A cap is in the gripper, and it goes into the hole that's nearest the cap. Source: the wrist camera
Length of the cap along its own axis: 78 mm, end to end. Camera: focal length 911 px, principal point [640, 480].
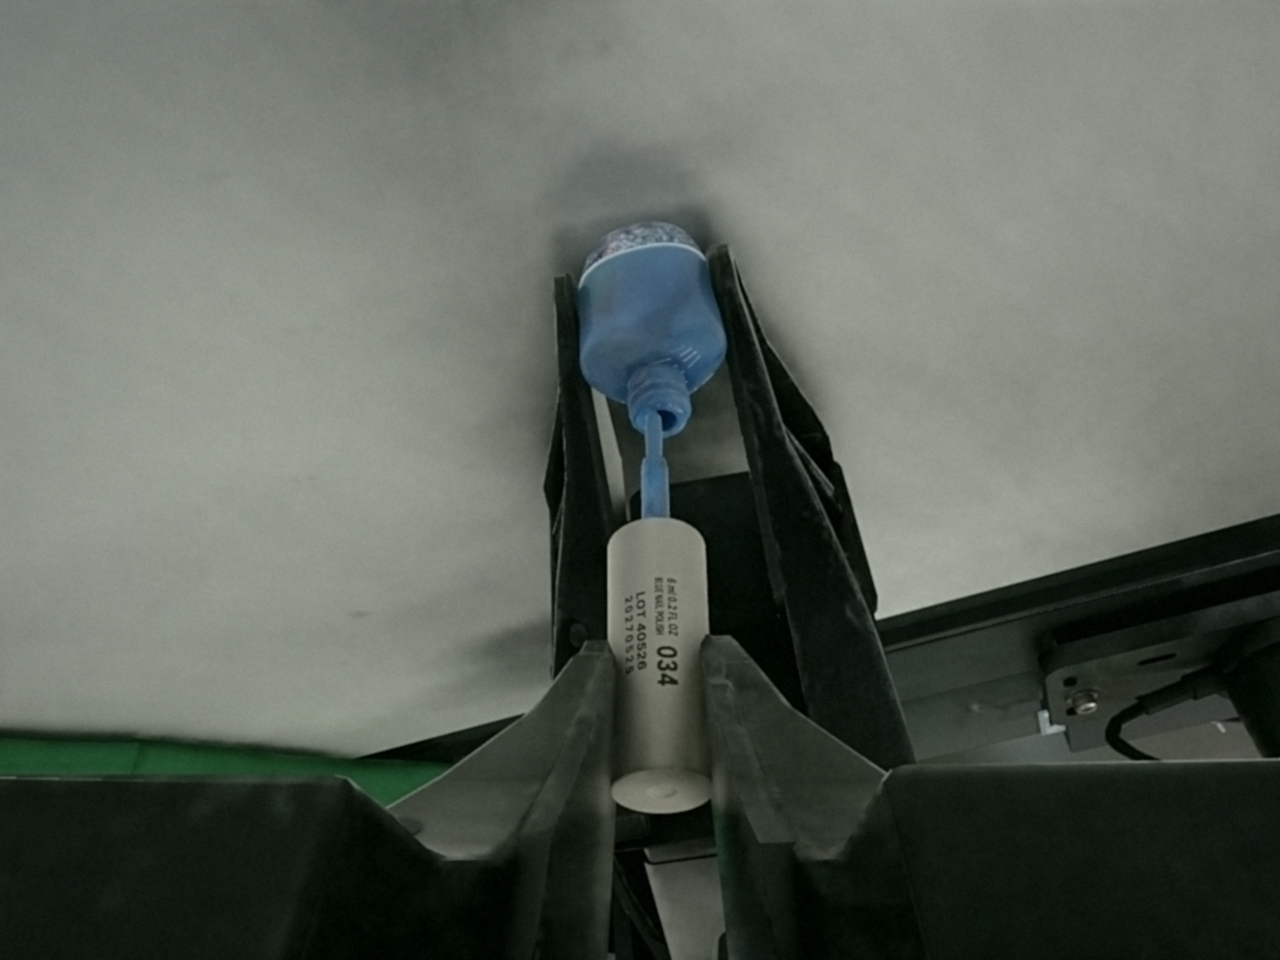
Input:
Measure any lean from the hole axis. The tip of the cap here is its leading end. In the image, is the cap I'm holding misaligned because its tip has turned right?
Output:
Yes
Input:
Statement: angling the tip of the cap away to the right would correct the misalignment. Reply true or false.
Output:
false
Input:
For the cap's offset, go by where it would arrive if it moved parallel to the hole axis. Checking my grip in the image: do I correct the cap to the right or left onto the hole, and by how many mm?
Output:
Right, 1.4 mm
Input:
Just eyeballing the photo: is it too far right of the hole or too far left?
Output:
It's too far left.
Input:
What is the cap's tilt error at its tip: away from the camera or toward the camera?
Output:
The tip is off by 5° away from the camera.
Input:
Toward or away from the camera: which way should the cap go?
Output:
Away from the camera
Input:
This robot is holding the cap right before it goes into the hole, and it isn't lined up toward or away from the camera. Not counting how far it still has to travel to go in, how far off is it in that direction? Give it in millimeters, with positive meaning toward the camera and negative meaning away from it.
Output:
+4.4 mm
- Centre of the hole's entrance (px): [661, 421]
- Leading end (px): [653, 412]
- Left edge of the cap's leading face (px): [646, 413]
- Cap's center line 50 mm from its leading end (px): [658, 625]
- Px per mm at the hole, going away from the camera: 3.3
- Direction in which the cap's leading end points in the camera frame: [-0.01, -0.73, 0.68]
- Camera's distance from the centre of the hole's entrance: 18.5 cm
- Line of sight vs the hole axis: 48°
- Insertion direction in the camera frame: [-0.09, -0.78, 0.62]
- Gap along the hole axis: 1.5 mm
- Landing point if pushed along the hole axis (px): [652, 407]
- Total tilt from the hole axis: 6°
